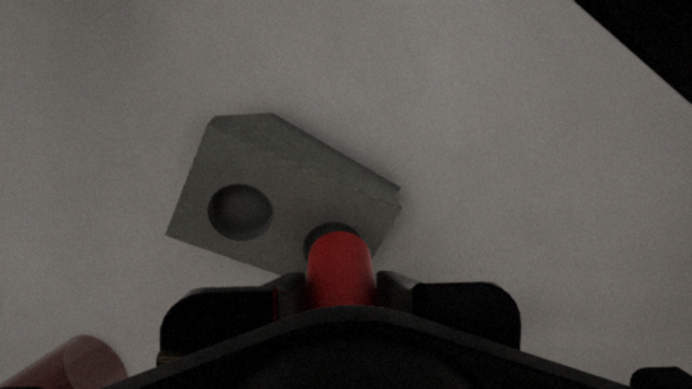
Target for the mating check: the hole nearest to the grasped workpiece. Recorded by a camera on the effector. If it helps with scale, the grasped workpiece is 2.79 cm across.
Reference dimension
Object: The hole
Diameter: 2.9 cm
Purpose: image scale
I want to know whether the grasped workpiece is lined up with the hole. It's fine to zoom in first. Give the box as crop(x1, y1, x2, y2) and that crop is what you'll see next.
crop(230, 170, 400, 340)
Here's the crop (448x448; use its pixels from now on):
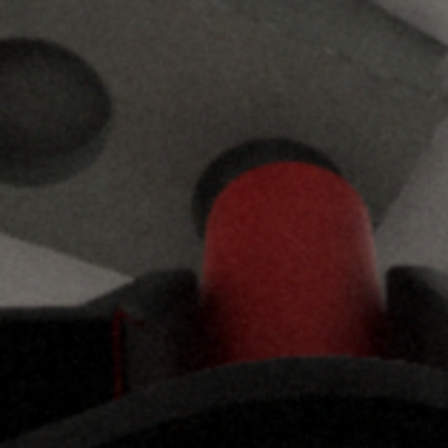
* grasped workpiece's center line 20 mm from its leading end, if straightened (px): (299, 301)
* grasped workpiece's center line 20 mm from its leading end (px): (291, 303)

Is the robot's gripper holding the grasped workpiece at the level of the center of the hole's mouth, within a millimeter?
no
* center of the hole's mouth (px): (270, 207)

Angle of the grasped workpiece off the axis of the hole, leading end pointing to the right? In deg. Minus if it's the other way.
4

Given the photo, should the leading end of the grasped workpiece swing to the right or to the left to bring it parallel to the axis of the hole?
left
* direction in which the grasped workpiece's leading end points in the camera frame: [-0.03, -0.42, 0.91]
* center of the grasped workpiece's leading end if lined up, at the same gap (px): (275, 251)
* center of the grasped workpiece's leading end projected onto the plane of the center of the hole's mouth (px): (282, 187)
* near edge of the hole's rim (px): (260, 138)

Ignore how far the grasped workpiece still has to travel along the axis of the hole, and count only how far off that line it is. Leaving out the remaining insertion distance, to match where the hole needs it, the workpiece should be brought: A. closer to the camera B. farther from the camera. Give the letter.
B

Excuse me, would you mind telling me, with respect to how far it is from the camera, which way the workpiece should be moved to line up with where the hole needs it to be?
Farther from the camera
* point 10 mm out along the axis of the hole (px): (274, 237)
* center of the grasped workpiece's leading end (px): (288, 230)
